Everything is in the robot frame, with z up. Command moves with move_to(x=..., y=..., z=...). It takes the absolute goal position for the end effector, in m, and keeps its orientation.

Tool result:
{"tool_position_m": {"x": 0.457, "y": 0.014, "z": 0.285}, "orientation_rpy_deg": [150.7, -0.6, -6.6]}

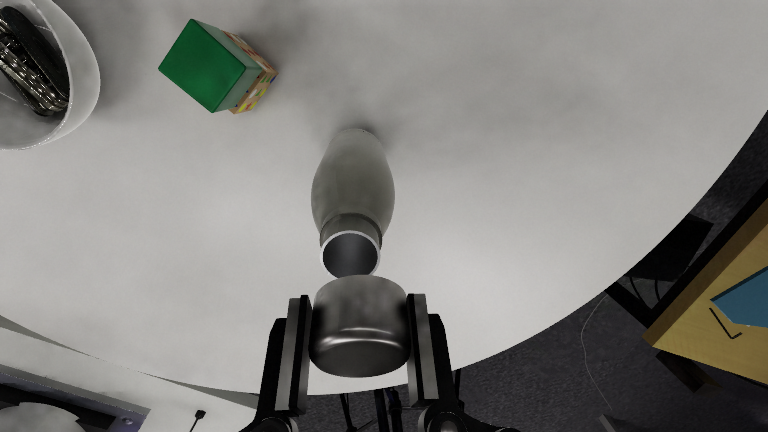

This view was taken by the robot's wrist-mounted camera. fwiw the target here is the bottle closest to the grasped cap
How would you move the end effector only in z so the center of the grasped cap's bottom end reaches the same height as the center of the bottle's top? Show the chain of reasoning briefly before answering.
Now at {"x": 0.457, "y": 0.014, "z": 0.285}
Move by {"x": 0.000, "y": 0.000, "z": -0.035}
x: 0.457 + 0.000 = 0.457
y: 0.014 + 0.000 = 0.014
z: 0.285 - 0.035 = 0.250
=> move_to(x=0.457, y=0.014, z=0.250)

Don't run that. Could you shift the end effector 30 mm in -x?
move_to(x=0.427, y=0.014, z=0.285)
